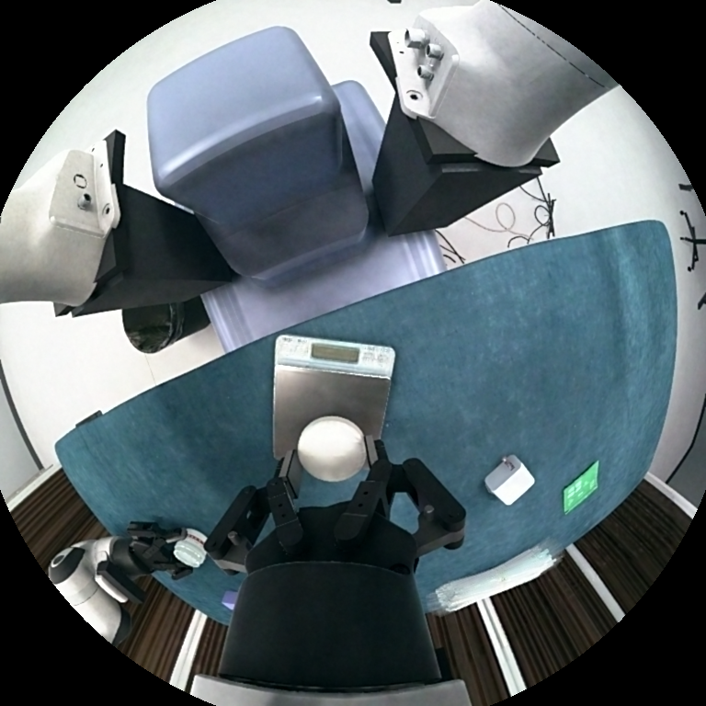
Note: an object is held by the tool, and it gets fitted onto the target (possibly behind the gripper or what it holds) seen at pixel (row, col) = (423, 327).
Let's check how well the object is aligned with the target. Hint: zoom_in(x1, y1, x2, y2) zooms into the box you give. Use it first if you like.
zoom_in(210, 270, 450, 510)
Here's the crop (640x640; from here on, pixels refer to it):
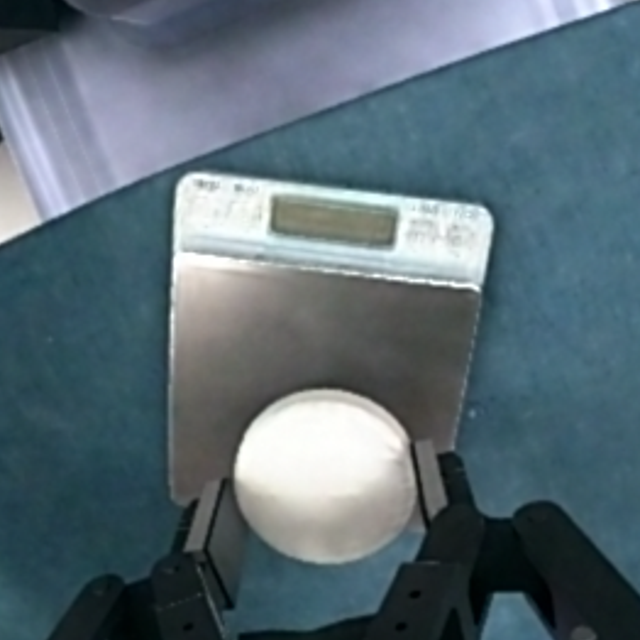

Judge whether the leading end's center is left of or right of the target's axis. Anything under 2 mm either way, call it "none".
right

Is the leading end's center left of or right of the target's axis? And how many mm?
right, 6.1 mm

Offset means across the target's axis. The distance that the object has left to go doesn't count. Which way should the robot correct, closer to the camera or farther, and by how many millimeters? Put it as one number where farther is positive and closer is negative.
-6.6 mm

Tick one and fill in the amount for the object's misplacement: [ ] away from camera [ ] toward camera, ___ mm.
Away from camera, 6.6 mm

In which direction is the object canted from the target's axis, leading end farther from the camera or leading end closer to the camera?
farther

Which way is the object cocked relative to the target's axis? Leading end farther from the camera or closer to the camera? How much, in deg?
farther, 9°

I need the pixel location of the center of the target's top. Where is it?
(313,408)

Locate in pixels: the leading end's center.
(327,472)

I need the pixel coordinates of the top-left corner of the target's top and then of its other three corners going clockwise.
(173,250), (485,286), (436,533), (170,504)

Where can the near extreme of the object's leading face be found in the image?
(335,389)

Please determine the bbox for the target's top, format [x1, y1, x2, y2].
[170, 250, 485, 533]

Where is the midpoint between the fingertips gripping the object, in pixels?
(325,492)

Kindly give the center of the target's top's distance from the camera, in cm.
24.0 cm

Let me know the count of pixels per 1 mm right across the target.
2.9

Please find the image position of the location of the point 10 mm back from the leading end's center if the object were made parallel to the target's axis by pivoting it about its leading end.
(325,491)
